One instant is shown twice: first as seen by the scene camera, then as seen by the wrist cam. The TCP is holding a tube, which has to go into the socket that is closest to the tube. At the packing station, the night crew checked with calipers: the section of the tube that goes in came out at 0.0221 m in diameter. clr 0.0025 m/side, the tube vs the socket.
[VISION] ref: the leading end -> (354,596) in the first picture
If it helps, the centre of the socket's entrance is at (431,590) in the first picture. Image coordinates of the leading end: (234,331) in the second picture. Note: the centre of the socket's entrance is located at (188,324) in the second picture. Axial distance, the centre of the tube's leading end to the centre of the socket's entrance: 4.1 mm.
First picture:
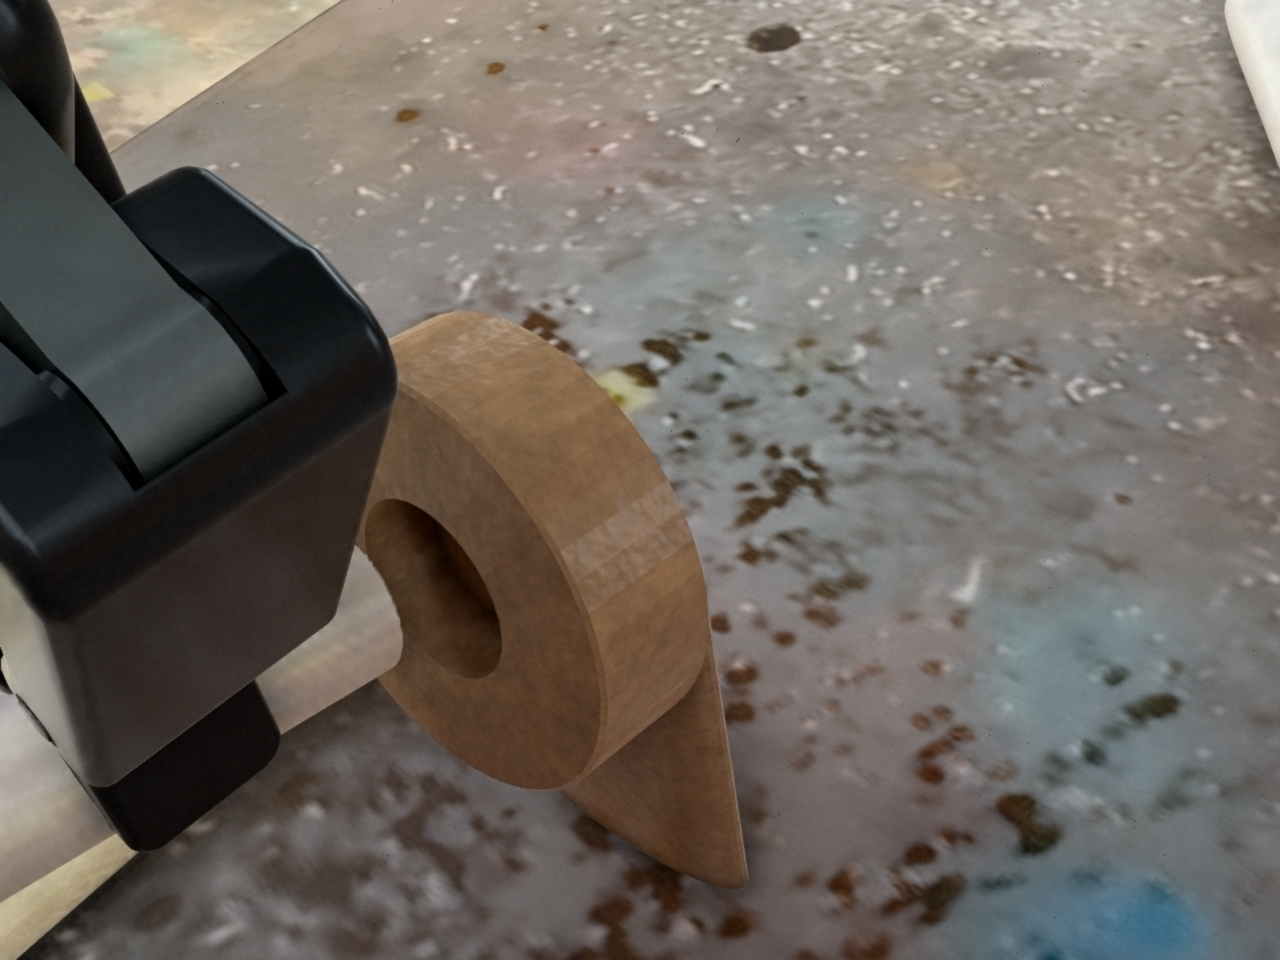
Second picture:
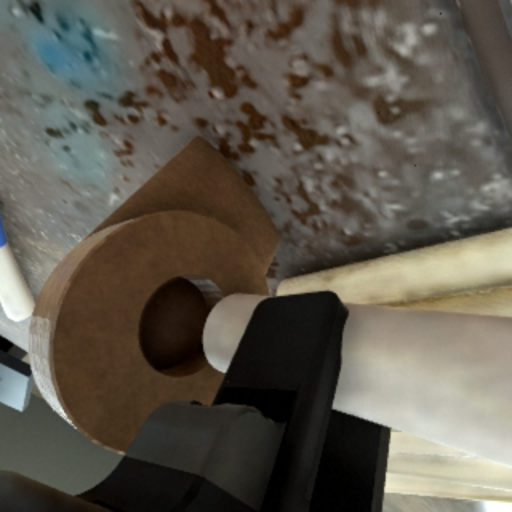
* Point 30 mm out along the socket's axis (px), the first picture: (242,711)
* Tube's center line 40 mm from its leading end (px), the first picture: (87,744)
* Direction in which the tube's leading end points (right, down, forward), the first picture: [0.71, -0.41, 0.57]
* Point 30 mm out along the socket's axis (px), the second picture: (260,333)
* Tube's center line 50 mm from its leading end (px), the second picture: (391,363)
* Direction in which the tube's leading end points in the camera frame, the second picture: [-0.76, 0.07, 0.65]
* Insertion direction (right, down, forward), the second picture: [-0.75, 0.12, 0.65]
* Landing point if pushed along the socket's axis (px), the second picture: (226,330)
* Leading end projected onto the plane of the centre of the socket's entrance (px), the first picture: (378,581)

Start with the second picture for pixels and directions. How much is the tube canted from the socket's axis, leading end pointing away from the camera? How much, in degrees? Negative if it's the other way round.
-2

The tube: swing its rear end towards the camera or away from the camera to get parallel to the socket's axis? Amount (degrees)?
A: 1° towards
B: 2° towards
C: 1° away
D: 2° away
B

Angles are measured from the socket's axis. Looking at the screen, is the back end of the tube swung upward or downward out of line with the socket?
downward

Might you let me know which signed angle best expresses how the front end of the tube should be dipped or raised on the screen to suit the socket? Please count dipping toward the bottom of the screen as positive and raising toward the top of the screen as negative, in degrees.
+2°

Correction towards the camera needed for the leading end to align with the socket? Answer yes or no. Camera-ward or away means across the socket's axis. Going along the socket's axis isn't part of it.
Yes

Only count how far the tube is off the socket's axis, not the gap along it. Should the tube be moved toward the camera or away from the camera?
toward the camera

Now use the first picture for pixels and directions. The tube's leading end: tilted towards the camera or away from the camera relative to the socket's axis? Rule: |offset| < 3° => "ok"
ok

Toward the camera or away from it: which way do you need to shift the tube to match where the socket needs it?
Toward

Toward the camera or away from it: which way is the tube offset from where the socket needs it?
Away
